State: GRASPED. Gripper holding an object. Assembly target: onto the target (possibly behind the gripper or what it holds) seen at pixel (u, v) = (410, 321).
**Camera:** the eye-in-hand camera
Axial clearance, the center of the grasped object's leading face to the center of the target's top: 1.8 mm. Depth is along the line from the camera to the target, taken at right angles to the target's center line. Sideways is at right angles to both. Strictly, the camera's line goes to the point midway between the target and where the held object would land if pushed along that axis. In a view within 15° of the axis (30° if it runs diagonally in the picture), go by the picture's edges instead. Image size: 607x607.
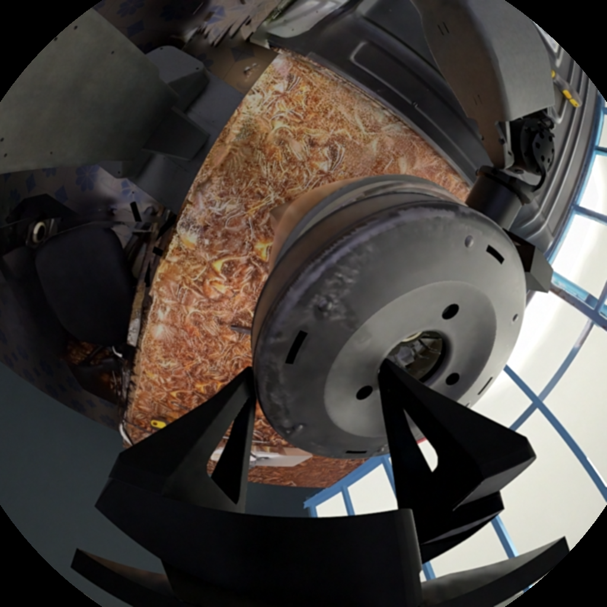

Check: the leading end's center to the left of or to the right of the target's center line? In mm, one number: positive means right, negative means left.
-12.3
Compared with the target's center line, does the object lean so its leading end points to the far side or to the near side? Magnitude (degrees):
Far side, 1°
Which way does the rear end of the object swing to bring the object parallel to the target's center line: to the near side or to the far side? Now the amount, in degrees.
Far side, 1°
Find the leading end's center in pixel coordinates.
[396, 340]
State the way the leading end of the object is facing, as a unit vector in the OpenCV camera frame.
[-0.13, -0.44, 0.89]
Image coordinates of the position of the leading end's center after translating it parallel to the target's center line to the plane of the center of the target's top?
[394, 338]
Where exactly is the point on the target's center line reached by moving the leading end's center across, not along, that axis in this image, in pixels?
[411, 323]
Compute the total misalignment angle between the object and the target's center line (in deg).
1°
